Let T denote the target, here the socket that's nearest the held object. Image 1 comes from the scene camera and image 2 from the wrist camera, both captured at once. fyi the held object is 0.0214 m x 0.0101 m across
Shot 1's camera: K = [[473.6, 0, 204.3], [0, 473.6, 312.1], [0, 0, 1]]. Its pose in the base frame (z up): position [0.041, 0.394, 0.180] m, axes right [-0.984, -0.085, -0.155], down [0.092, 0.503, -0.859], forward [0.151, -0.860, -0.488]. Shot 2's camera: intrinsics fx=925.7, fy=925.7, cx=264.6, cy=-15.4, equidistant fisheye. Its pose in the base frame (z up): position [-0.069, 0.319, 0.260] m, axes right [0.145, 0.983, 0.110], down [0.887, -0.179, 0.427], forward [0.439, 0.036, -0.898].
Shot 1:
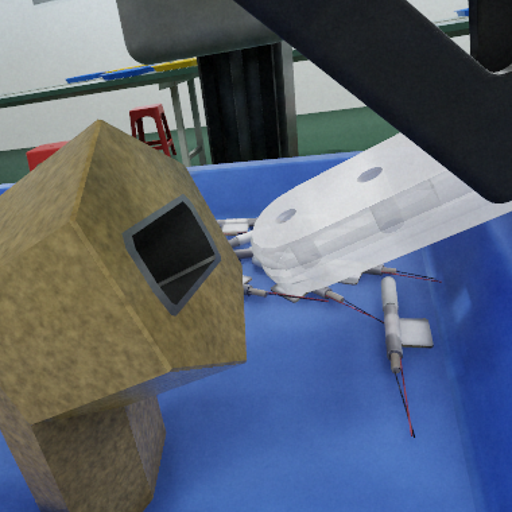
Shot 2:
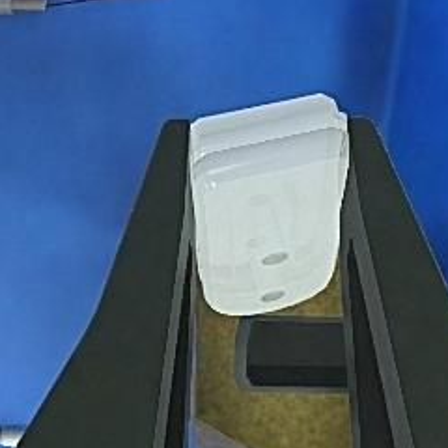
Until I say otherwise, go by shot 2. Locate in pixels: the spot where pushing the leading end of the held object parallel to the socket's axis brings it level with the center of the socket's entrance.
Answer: x=261, y=304

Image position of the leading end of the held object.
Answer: x=264, y=286

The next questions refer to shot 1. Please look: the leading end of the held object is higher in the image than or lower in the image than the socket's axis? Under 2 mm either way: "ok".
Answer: Lower

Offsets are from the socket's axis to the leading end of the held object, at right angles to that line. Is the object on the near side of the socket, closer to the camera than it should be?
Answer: No

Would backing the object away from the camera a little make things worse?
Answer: Yes

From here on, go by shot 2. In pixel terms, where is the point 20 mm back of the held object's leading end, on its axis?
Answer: x=265, y=235

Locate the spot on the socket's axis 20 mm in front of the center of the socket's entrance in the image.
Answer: x=329, y=315

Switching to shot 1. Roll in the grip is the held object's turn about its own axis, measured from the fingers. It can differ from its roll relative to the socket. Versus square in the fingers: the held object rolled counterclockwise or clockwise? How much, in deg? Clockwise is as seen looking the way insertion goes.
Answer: 13 deg counterclockwise

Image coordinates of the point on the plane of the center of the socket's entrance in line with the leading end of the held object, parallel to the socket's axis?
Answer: x=222, y=275

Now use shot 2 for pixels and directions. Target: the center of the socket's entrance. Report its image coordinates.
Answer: x=314, y=354

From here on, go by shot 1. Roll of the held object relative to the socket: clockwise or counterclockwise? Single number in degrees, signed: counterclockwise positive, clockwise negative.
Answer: 15

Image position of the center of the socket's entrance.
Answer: x=179, y=248

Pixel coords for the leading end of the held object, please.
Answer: x=260, y=257

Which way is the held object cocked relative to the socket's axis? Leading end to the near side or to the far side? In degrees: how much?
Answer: 4 deg to the near side

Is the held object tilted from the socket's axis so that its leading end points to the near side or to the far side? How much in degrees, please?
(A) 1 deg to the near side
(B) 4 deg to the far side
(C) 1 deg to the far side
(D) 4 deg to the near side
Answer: D

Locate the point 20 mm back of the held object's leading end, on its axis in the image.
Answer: x=369, y=206

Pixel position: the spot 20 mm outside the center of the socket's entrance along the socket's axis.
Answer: x=286, y=191

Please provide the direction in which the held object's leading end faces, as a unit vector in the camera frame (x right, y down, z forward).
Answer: [-0.83, 0.36, 0.42]

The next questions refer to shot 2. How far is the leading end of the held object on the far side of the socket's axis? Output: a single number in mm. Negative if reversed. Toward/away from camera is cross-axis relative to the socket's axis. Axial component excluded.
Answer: 6.6

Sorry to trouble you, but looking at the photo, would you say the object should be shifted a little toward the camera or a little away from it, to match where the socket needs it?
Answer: toward
